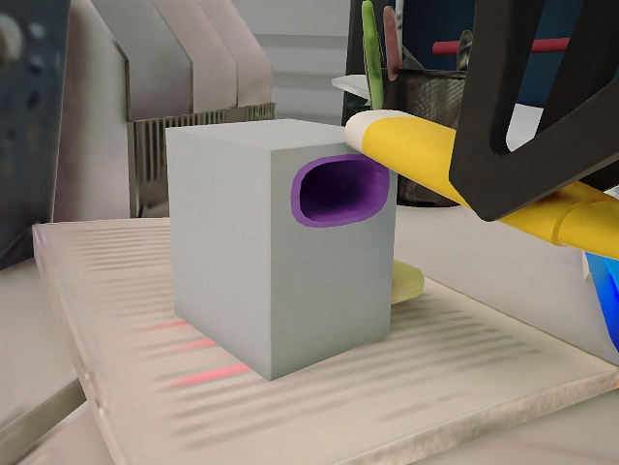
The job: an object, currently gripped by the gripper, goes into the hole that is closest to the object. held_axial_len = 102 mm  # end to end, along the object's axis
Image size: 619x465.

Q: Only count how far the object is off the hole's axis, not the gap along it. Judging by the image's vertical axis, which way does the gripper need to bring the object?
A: Down
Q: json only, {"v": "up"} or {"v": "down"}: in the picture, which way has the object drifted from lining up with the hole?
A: {"v": "up"}
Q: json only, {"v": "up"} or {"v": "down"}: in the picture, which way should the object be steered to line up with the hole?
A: {"v": "down"}
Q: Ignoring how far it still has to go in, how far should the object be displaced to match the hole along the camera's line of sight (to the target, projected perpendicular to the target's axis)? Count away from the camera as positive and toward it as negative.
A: -6 mm
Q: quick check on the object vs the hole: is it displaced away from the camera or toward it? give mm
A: away from the camera, 6 mm
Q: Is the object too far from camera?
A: Yes
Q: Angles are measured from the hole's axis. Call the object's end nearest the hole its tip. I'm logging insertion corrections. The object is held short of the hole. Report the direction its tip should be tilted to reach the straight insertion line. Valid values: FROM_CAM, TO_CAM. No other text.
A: TO_CAM
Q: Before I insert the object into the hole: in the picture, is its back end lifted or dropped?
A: Dropped
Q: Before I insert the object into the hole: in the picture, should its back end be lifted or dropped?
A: Lifted
